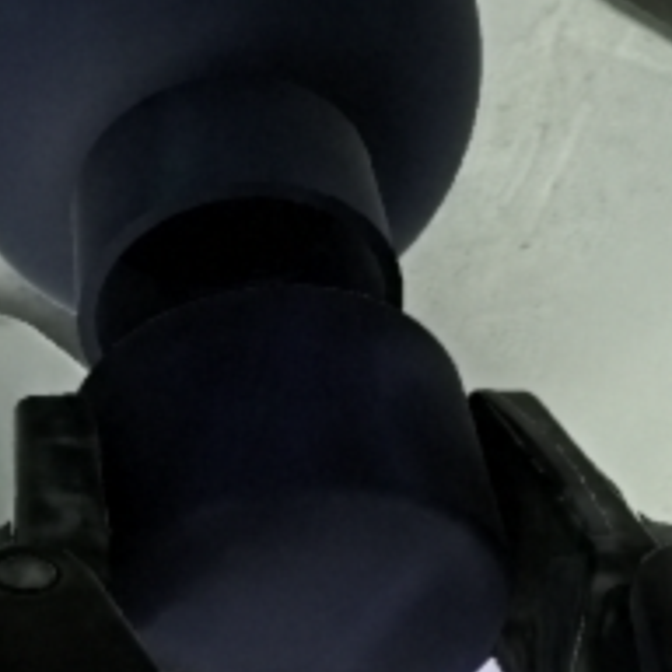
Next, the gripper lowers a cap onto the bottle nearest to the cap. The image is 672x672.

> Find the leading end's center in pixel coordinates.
[261, 426]
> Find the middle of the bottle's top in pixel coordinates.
[238, 315]
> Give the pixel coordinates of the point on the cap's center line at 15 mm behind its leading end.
[278, 533]
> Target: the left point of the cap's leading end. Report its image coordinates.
[68, 456]
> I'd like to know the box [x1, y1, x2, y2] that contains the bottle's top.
[78, 182, 402, 430]
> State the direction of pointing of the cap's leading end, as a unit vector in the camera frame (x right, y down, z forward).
[0.01, -0.74, 0.68]
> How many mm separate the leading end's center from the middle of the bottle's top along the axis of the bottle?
14 mm
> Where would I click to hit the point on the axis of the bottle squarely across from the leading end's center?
[252, 400]
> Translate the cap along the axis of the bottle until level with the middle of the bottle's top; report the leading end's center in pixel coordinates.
[247, 340]
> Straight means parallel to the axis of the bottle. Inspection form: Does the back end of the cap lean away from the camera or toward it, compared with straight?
The back end leans 3° away from the camera.
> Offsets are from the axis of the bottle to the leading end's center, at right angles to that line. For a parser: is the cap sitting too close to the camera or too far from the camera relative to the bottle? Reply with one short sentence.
It is too far from the camera.
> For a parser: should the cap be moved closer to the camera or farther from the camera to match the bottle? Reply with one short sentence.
It should be moved closer to the camera.
